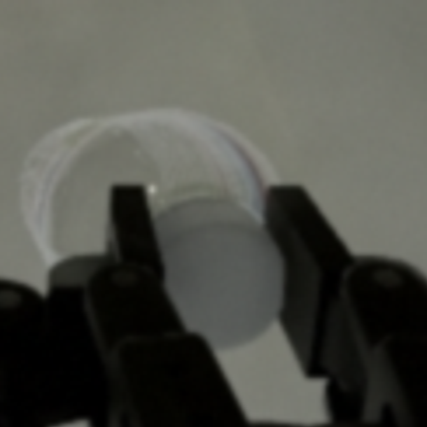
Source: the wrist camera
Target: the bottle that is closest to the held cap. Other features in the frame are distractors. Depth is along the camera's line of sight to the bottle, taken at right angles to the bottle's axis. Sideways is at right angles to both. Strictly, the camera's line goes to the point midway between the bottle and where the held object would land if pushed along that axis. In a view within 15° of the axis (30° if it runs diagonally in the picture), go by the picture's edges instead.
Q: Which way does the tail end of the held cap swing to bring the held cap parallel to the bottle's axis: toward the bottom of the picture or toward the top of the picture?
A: Up
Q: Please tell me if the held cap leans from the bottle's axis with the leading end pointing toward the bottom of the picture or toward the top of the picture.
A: Up
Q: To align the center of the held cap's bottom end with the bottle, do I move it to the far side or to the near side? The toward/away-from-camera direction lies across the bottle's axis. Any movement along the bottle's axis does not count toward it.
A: Far side
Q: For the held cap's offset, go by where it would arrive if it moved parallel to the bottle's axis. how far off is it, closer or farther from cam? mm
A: closer, 2 mm
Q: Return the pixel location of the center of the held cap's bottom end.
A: (202,260)
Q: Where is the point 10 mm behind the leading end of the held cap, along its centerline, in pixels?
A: (211,280)
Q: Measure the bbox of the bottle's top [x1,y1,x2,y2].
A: [133, 182, 264, 314]
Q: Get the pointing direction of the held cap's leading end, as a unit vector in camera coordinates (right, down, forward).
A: [0.01, -0.29, 0.96]
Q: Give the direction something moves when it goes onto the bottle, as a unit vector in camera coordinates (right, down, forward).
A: [-0.09, -0.07, 0.99]
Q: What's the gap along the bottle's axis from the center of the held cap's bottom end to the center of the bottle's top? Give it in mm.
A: 12 mm
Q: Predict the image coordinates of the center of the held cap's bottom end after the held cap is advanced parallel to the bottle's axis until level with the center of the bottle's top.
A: (187,252)
